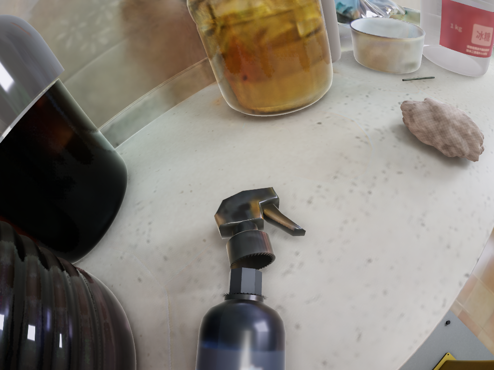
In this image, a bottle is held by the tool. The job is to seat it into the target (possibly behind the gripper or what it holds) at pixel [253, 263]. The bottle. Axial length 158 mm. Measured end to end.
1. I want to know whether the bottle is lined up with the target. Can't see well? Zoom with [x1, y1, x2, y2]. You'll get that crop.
[190, 220, 330, 360]
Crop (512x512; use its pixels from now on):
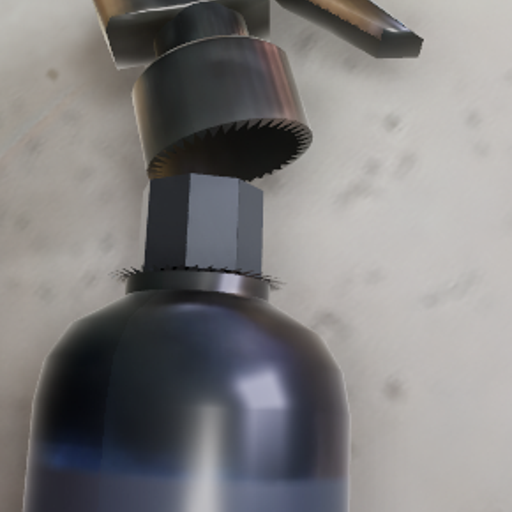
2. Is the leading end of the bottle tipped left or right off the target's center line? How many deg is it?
Right, 15.0°
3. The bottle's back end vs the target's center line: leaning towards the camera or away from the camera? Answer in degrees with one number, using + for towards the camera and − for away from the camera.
-2.5
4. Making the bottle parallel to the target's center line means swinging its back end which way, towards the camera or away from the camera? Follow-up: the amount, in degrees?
Towards, 2.5°
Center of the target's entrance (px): (231, 158)
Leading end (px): (202, 192)
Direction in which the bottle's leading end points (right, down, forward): [0.04, -0.78, 0.62]
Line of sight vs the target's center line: 67.8°
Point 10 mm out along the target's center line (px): (244, 210)
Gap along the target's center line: 5.0 mm
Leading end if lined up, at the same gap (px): (237, 184)
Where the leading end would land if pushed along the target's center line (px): (196, 166)
